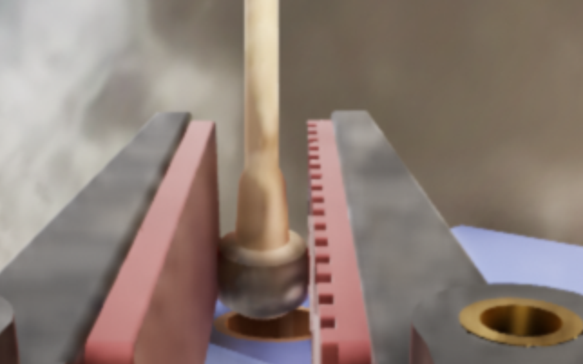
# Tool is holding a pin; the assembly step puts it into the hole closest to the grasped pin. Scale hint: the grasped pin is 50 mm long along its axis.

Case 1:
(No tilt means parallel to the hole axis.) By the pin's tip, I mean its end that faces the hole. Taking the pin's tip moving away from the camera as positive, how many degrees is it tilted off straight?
17°
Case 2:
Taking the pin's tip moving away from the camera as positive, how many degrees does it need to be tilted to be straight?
-17°
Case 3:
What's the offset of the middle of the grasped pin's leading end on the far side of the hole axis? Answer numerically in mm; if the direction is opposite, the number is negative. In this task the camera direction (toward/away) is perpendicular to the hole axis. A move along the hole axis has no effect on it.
0.2
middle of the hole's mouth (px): [277, 322]
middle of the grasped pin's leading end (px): [262, 305]
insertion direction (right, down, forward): [0.00, 0.96, 0.28]
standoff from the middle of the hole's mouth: 2.3 mm
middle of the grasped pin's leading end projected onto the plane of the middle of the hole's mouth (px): [262, 322]
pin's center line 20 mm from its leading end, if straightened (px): [261, 152]
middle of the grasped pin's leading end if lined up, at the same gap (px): [277, 306]
